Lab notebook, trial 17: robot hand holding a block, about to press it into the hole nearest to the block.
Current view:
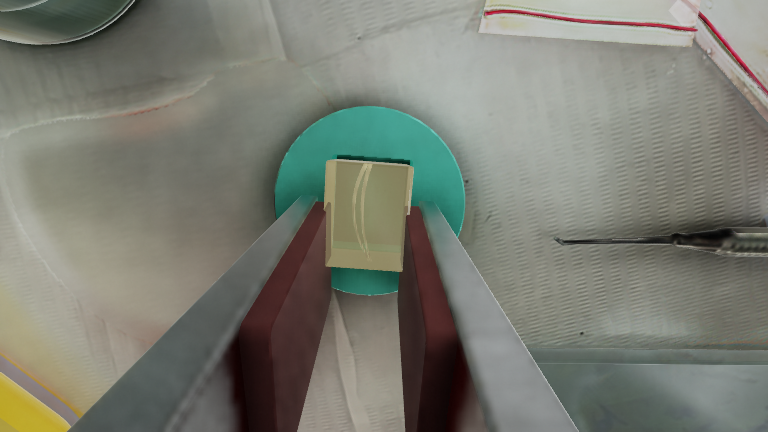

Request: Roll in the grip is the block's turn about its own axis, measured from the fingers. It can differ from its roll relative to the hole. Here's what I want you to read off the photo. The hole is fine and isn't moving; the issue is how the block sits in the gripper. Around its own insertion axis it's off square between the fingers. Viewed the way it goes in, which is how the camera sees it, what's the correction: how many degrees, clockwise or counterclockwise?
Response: 2 degrees counterclockwise

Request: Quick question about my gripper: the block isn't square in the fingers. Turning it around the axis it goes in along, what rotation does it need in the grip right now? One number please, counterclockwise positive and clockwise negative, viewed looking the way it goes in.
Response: 2°

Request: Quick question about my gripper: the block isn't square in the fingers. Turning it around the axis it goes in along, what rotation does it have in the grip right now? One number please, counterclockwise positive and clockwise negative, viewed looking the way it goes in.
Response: -2°
